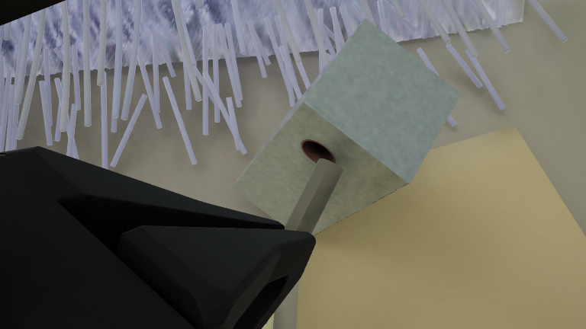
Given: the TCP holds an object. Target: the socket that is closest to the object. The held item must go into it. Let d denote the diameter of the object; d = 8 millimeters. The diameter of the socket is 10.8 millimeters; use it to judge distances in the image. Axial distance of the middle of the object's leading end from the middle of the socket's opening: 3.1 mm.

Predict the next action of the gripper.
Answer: Tilt the object's back end 7° left and 16° towards the camera, pivoting on its leading end. Shift the object 0.0052 m left and 0.0047 m away from the camera. Then push it straight in.

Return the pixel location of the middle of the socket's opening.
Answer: [317, 153]

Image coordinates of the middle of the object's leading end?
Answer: [331, 164]

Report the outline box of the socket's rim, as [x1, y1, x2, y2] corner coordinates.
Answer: [302, 141, 333, 165]

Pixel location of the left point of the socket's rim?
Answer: [303, 143]

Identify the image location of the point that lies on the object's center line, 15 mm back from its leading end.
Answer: [308, 209]

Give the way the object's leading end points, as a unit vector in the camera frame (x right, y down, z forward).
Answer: [0.45, -0.87, 0.17]

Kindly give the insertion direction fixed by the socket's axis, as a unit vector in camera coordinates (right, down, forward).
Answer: [0.52, -0.73, 0.44]

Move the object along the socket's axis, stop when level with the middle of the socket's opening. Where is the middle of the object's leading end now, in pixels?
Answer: [336, 156]

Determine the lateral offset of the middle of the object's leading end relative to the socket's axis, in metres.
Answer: 0.0071
